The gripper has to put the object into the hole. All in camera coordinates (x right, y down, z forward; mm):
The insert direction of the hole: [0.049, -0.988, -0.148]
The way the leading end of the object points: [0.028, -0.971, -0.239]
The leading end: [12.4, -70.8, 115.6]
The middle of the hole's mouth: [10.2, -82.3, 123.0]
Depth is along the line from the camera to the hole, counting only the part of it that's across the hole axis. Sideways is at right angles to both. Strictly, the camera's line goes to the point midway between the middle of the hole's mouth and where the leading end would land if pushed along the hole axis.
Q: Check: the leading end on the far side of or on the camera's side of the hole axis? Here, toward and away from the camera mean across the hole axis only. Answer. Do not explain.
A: camera's side
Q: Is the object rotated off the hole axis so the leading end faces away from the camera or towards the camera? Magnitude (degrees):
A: towards, 5°
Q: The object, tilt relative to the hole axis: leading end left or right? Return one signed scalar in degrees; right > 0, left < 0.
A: -1
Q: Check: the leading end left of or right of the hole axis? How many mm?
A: right, 3.3 mm
